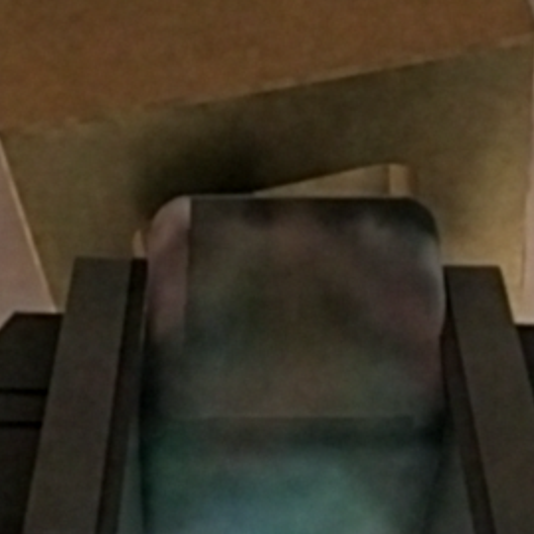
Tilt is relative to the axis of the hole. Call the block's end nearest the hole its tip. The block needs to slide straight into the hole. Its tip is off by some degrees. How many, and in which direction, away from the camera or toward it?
2 degrees, away from the camera.

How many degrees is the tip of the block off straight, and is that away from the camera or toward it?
2°, away from the camera

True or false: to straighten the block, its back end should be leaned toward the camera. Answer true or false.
false

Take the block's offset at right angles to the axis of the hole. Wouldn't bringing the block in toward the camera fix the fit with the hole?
No

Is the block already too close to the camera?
Yes

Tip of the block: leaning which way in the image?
Right

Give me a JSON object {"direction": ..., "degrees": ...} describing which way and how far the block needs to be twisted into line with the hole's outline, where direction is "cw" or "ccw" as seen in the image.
{"direction": "ccw", "degrees": 8}

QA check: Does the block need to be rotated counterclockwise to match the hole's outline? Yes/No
Yes

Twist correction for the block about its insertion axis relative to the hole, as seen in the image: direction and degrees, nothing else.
counterclockwise 8°
